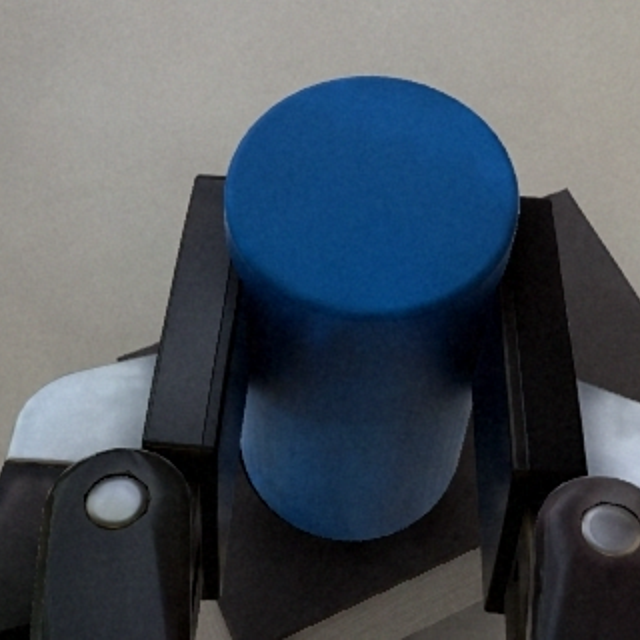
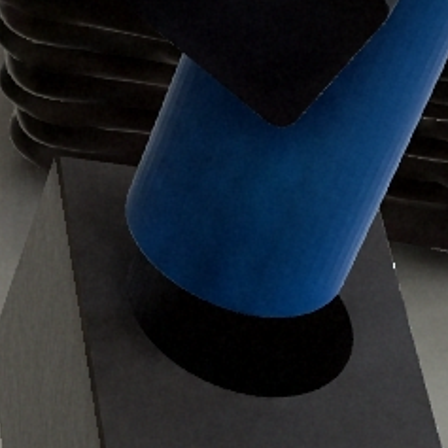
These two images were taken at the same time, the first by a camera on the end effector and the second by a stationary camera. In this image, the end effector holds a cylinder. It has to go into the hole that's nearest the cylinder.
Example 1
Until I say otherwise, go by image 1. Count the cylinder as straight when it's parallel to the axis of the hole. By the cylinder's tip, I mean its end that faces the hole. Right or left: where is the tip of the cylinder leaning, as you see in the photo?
right
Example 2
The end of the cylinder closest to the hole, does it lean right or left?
It leans right.
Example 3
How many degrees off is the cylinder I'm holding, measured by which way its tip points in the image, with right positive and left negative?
4°
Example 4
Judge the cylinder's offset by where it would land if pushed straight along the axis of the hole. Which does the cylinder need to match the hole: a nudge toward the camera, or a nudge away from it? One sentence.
It needs a nudge away from the camera.
